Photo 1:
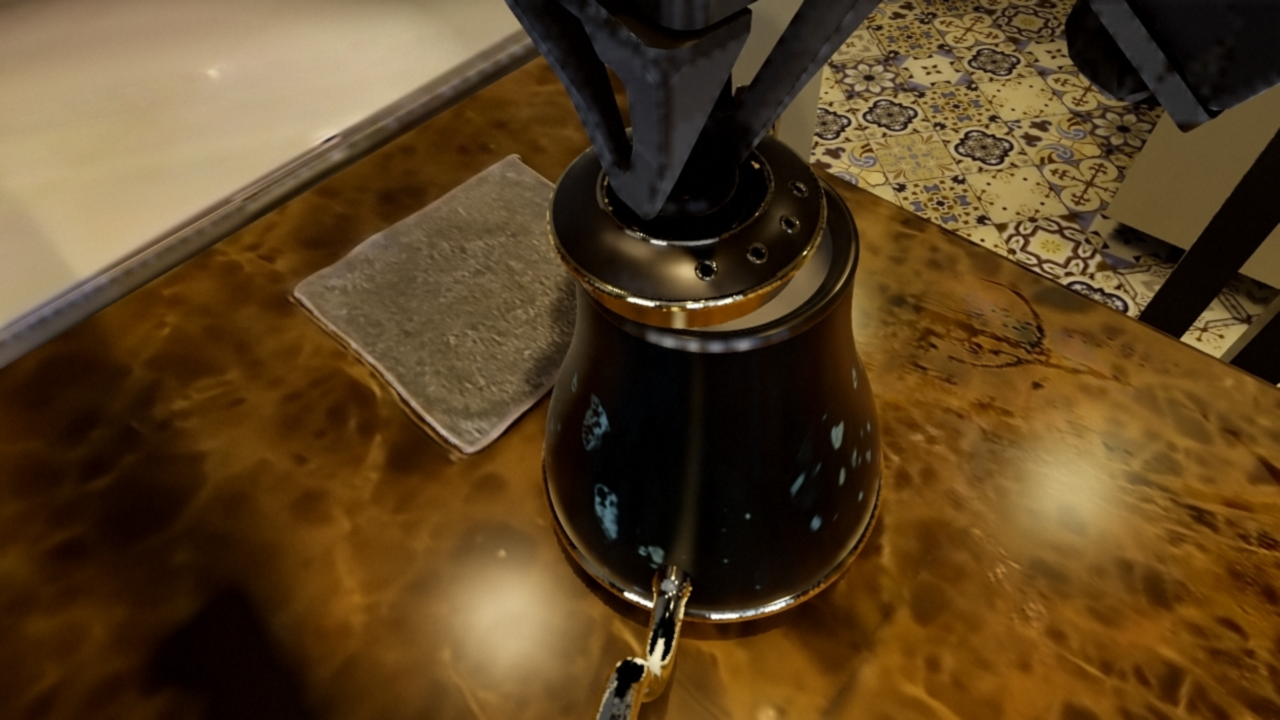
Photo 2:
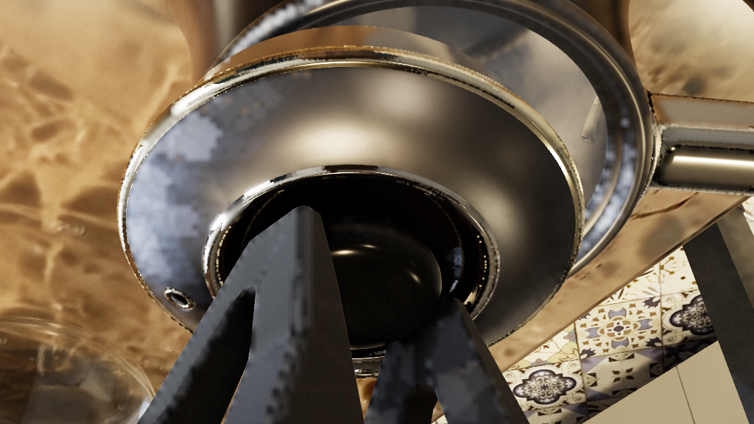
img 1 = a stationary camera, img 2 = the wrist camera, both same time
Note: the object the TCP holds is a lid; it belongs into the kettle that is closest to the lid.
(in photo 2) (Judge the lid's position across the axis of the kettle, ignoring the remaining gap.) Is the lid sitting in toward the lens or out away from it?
in

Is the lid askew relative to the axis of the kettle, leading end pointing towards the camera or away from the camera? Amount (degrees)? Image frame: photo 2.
0 degrees

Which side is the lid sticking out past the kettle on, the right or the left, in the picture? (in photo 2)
left
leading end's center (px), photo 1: x=685, y=240
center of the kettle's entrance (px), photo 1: x=713, y=231
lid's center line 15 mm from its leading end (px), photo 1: x=684, y=201
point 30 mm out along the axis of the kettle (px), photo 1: x=714, y=153
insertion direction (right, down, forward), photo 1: [0.07, 0.60, 0.80]
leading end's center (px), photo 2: x=353, y=186
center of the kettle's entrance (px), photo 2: x=418, y=186
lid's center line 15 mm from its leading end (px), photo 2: x=352, y=245
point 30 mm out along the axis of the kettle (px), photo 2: x=427, y=305
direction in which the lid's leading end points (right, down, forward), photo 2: [-0.01, -0.70, 0.71]
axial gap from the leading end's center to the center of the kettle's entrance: 7.8 mm
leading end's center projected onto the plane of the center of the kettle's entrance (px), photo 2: x=353, y=158
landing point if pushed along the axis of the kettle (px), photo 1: x=685, y=258

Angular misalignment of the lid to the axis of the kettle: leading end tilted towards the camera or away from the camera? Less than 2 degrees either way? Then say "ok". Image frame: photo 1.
ok
